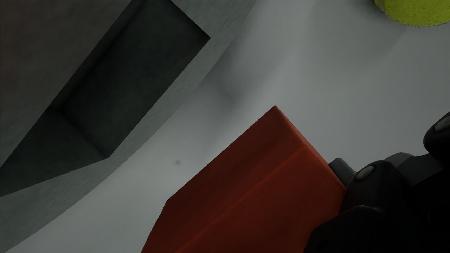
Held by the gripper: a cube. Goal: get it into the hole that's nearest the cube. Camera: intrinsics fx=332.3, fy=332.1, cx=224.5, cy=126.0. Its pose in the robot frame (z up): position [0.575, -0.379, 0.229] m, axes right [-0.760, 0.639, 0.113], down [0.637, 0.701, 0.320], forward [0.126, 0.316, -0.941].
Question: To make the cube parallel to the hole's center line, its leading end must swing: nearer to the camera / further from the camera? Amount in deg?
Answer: Further, 10°
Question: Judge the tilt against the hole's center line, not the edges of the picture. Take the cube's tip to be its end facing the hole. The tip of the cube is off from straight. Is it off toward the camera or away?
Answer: toward
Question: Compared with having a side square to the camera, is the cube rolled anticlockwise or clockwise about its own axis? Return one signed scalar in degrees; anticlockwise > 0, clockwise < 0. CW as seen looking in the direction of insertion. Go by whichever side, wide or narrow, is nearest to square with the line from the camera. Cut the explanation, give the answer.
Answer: 18
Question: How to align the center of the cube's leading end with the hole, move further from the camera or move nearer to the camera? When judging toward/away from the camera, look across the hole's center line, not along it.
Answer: Nearer
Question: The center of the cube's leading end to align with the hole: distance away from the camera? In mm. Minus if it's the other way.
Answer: -4.3
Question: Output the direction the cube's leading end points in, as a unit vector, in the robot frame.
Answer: [0.04, -0.98, -0.19]
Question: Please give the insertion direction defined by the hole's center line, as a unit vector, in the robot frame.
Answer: [0.13, -0.93, -0.35]
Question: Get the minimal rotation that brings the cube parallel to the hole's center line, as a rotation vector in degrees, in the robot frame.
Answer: [9, -1, 5]
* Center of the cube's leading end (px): [212, 181]
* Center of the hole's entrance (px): [121, 101]
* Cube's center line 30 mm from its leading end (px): [273, 244]
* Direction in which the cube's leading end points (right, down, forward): [-0.68, -0.72, -0.12]
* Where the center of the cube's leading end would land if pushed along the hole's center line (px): [127, 101]
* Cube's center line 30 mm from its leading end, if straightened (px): [281, 246]
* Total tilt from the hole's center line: 11°
